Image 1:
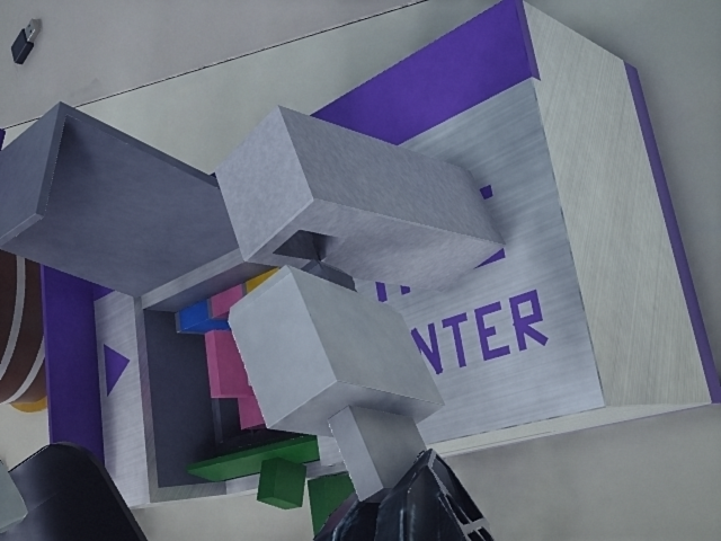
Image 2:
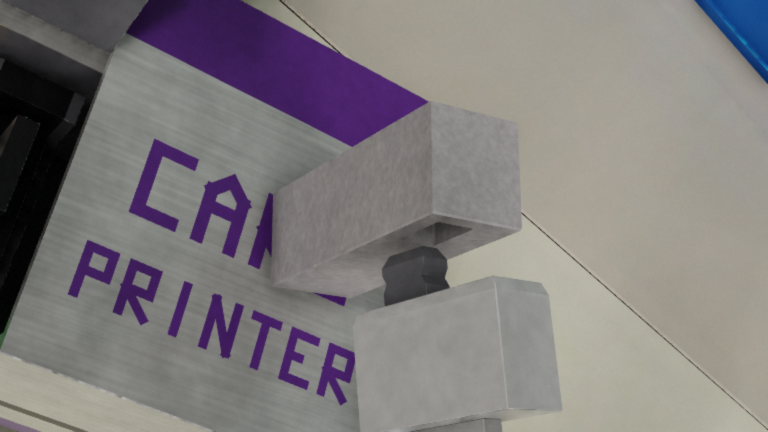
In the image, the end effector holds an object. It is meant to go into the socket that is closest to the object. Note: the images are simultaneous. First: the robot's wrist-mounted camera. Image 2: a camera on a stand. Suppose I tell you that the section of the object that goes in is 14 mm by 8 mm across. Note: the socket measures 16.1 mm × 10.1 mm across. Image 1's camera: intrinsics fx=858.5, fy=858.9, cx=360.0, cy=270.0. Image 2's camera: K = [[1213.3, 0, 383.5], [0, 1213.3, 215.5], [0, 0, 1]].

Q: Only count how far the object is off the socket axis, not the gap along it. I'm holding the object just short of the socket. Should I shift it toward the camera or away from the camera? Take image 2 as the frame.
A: I should shift it toward the camera.
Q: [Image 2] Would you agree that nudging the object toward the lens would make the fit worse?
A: No
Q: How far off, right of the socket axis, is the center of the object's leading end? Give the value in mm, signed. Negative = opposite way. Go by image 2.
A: -5.4
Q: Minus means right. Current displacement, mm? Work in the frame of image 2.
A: 5.4 mm
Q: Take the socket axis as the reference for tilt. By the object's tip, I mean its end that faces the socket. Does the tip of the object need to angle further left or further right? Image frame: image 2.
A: Further right
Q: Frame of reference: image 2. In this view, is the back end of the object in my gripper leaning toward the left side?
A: No
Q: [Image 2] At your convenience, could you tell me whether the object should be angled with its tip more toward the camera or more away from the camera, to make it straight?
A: Away
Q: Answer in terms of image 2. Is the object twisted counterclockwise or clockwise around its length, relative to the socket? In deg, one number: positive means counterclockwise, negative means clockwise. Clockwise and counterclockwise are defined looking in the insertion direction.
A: -11
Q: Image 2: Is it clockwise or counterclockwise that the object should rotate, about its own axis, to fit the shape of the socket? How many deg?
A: 11 degrees counterclockwise
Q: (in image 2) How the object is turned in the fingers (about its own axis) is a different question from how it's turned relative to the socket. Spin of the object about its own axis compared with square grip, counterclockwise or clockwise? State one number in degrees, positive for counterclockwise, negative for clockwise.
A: 0
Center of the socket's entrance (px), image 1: (310, 246)
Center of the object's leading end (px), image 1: (319, 269)
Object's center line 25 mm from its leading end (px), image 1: (358, 357)
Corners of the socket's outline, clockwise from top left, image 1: (271, 253), (299, 229), (347, 239), (320, 261)
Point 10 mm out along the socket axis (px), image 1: (323, 282)
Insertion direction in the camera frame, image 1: [-0.33, -0.84, 0.42]
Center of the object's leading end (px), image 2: (413, 252)
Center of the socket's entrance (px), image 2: (436, 234)
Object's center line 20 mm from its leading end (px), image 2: (420, 336)
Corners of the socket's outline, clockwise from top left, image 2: (398, 239), (438, 221), (474, 228), (434, 245)
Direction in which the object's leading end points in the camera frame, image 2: [-0.08, -0.96, 0.27]
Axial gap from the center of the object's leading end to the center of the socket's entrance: 3.7 mm
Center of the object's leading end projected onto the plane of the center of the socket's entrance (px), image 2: (412, 236)
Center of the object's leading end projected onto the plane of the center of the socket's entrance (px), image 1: (314, 256)
